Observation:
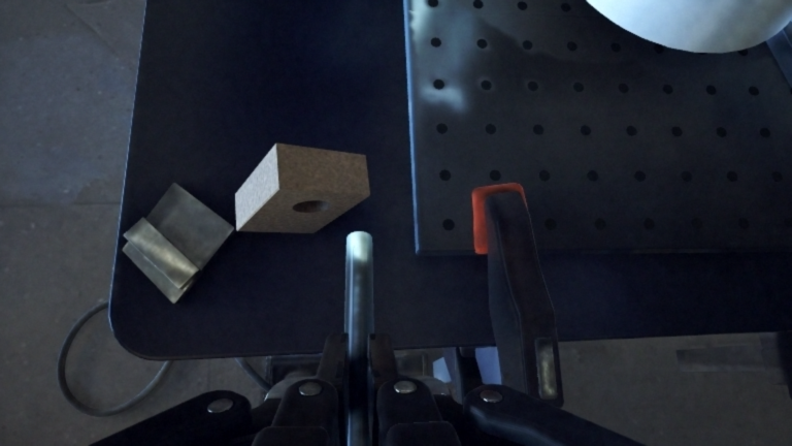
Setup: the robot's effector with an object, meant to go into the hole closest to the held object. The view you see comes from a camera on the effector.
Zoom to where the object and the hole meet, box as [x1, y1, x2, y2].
[230, 90, 450, 310]
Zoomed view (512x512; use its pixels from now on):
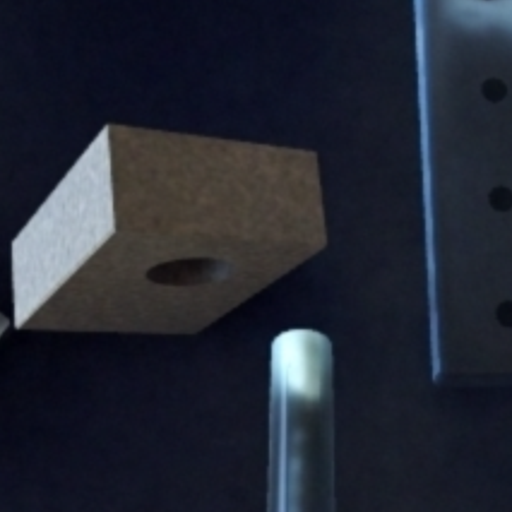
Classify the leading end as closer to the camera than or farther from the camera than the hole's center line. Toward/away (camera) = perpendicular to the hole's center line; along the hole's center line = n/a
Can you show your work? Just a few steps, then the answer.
Leading end at [301, 345], hole at [190, 272]
Gap along the axis ≈ 17.0 mm
Pushed straight in, it lands at [291, 248]
Its miss has a component of 14.8 px closer to the camera
Scale that way ≈ 1.81 px/mm
Offset = 14.8 / 1.81 = 8.2 mm
Final answer: Closer
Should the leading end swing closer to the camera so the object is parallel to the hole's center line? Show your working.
If it were straight, the object would be seen about 76° from end-on
It's seen about 55° from end-on
Its tail end leans 76 - 55 = 21° closer to the camera, so its leading end points farther from the camera
Final answer: Yes
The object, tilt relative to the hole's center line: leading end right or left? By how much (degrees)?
Right, 6 degrees
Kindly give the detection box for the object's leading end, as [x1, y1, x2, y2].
[271, 327, 331, 361]
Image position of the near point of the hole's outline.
[187, 258]
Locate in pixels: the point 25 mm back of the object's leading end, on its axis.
[301, 479]
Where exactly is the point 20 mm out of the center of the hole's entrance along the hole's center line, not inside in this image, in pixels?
[199, 383]
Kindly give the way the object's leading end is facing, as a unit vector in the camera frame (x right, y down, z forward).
[-0.04, -0.80, 0.59]
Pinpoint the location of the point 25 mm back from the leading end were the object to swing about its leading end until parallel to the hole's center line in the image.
[318, 495]
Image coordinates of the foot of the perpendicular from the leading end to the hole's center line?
[198, 366]
